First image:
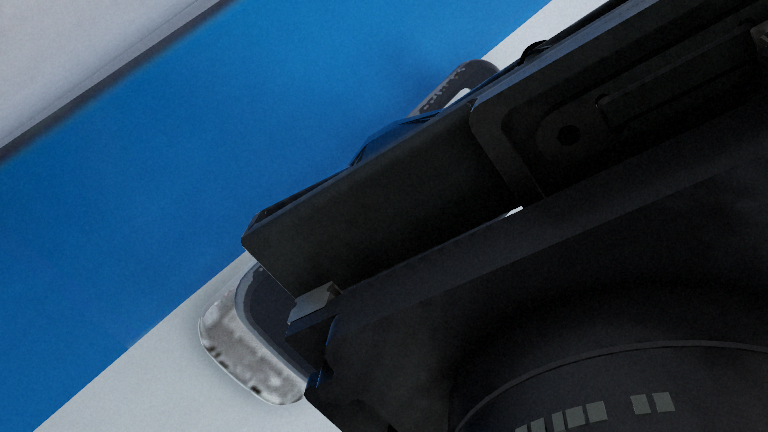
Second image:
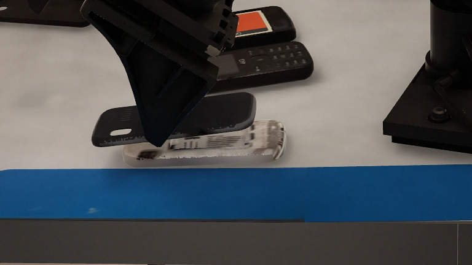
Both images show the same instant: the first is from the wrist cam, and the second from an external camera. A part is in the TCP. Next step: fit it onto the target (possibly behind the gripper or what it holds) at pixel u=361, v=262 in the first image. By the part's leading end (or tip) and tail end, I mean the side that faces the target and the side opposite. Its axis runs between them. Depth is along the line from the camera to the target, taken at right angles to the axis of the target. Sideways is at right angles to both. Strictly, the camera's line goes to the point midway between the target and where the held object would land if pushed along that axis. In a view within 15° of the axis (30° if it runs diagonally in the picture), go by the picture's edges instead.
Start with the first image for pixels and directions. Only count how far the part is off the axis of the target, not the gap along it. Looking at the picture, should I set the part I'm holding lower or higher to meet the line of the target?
lower
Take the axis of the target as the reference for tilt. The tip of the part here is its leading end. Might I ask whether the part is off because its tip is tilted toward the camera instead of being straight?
Yes
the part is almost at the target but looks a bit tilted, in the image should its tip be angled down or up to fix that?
its tip should be angled up.
